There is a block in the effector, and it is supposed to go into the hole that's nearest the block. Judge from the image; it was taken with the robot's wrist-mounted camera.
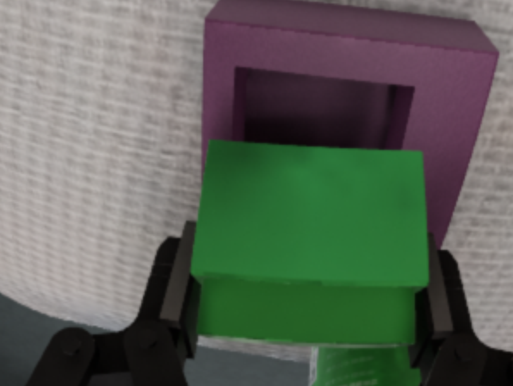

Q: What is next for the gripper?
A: Swing the block's tail end 32.4° nearer to the camera, pivoting on its leading end. Move the block 0.6 mm to the right. Then slide it straight in.
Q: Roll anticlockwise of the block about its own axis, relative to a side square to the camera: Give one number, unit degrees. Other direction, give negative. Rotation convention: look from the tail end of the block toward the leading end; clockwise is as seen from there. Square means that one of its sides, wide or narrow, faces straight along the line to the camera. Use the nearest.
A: -2.1
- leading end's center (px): (311, 183)
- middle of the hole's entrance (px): (315, 150)
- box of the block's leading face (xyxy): [208, 139, 422, 212]
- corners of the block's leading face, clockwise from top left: (208, 139), (422, 151), (385, 212), (228, 204)
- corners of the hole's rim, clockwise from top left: (234, 65), (415, 86), (384, 219), (229, 201)
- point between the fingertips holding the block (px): (307, 252)
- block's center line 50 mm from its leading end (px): (303, 335)
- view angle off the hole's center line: 33.0°
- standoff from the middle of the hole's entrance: 20.6 mm
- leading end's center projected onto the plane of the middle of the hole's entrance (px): (314, 149)
